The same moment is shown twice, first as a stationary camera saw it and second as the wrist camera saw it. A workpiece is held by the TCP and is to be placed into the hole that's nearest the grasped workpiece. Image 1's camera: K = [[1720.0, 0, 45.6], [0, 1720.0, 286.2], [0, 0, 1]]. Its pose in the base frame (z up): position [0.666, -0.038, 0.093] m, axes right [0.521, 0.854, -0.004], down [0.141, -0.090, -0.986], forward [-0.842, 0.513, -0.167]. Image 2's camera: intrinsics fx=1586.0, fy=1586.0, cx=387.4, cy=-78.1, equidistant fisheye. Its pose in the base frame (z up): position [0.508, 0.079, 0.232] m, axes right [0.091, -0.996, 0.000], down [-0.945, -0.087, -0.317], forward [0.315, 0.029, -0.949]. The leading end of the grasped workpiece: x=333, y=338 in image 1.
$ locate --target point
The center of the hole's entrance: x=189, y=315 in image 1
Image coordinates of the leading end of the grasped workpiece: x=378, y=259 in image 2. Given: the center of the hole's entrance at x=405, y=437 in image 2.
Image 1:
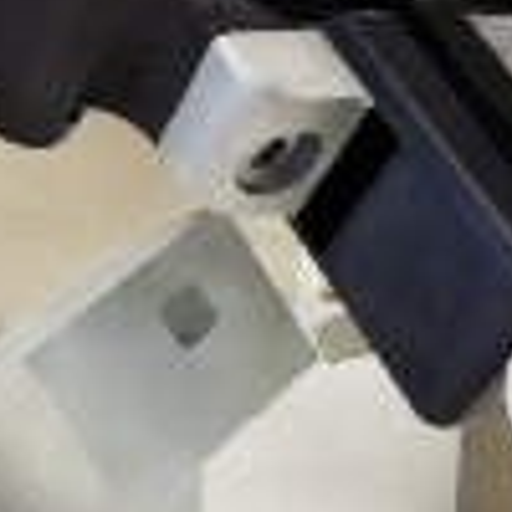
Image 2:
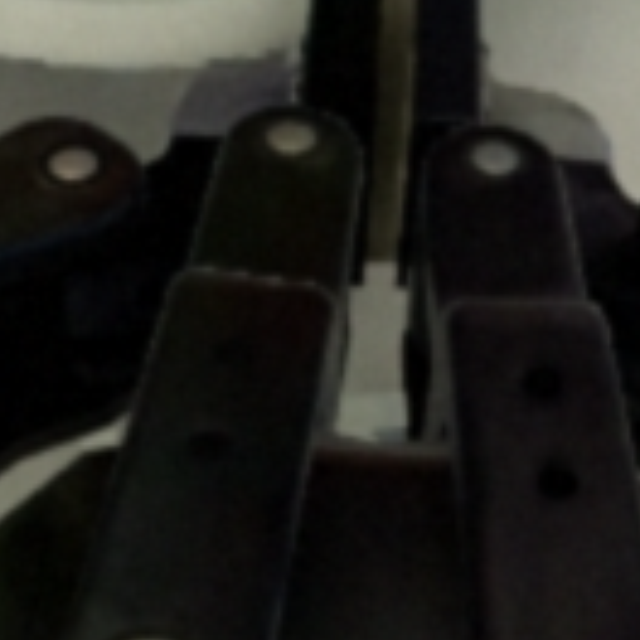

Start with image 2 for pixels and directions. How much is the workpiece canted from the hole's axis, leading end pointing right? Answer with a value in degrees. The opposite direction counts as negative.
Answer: 0

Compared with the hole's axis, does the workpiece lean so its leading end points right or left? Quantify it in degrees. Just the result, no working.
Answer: 0°

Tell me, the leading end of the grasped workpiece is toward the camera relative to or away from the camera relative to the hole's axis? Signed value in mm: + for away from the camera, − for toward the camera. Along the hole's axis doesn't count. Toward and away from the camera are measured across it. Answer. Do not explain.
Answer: 6.7

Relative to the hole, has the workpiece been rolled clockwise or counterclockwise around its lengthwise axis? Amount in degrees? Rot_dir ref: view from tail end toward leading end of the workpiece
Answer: clockwise, 12°

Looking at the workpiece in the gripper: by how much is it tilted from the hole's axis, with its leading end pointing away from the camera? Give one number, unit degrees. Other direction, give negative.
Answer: -1

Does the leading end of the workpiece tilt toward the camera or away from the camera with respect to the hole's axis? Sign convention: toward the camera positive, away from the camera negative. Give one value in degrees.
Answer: 1
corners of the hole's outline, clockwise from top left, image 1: x=155, y=308, x=193, y=277, x=222, y=321, x=184, y=353
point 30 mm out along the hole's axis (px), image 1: x=355, y=258
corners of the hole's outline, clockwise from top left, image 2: x=365, y=430, x=421, y=426, x=446, y=445, x=389, y=449
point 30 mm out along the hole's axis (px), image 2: x=430, y=171
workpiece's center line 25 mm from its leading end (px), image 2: x=397, y=35
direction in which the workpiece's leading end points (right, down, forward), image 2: [-0.08, 1.00, 0.01]
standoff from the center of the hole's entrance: 18.4 mm
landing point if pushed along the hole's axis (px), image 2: x=364, y=413
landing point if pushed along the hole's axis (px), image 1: x=233, y=367
